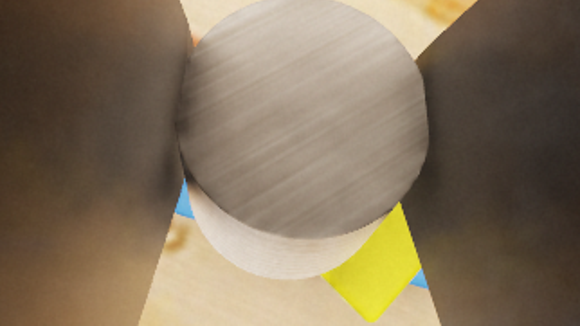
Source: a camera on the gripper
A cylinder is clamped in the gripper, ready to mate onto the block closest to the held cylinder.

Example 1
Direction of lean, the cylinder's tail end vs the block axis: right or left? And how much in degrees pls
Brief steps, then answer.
Leading end at (287, 174)
20 mm back along its center line: (298, 130)
If it were straight, that would be at (291, 163)
The difference has a component of 6.5 px right
At about 7.78 px/mm, that's 6.5 / 7.78 = 0.8 mm
Its tail end leans asin(0.8 / 20) = 2° that way, so its leading end points left
So: 2° right
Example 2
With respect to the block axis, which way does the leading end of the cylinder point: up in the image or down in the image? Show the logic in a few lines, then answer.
Leading end at (287, 174)
20 mm back along its center line: (298, 130)
If it were straight, that would be at (291, 163)
The difference has a component of 32.9 px up in the image
At about 7.91 px/mm, that's 32.9 / 7.91 = 4.2 mm
Its tail end leans asin(4.2 / 20) = 12° that way, so its leading end points down in the image
So: down
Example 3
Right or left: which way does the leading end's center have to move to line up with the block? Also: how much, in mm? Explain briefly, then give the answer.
Leading end at (287, 174), block at (362, 177)
Gap along the axis ≈ 5.9 mm
Pushed straight on, it lands at (285, 177)
Its miss has a component of 76.2 px left
Scale that way ≈ 6.08 px/mm
Offset = 76.2 / 6.08 = 12.5 mm
So: 12.5 mm right
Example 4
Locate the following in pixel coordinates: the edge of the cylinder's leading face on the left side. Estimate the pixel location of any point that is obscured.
(187, 173)
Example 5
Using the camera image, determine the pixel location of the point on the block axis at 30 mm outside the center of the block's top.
(395, 160)
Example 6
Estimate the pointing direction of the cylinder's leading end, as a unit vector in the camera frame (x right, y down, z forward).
[-0.08, 0.51, 0.86]
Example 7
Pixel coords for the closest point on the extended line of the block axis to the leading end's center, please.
(367, 174)
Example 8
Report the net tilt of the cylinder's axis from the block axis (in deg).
12
